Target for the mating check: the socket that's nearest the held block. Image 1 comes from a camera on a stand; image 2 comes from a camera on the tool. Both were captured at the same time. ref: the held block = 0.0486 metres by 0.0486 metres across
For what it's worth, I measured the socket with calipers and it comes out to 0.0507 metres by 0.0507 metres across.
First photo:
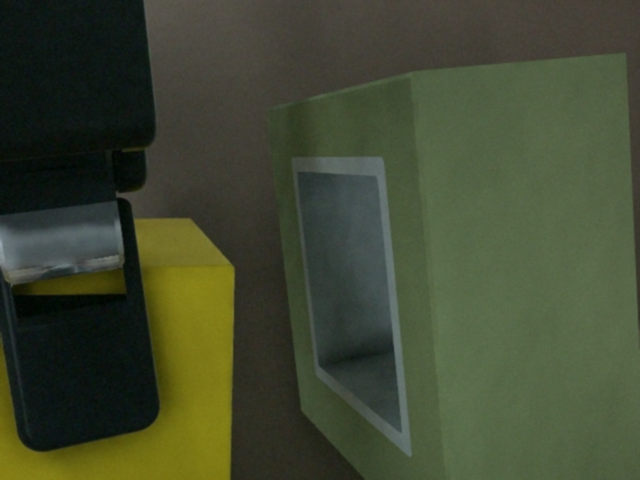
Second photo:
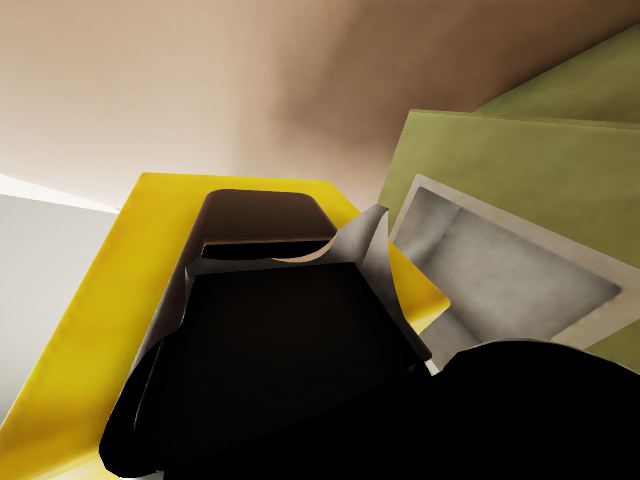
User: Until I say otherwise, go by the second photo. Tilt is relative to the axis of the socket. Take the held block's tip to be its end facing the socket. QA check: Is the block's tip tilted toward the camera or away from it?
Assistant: The tip is tilted 5° away from the camera.
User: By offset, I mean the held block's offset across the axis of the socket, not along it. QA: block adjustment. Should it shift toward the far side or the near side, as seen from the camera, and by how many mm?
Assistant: Near side, 7.3 mm
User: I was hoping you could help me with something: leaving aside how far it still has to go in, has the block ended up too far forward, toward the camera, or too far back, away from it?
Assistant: back
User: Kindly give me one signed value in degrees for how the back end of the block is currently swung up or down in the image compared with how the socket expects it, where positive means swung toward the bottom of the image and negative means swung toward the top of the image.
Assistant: +5°
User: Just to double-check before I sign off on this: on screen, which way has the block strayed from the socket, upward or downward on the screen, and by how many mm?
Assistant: Upward, 4.4 mm
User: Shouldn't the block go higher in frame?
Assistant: No
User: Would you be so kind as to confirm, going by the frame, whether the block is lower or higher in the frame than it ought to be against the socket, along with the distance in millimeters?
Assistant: Higher, 4.4 mm
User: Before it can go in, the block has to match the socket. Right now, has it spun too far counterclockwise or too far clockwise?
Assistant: clockwise
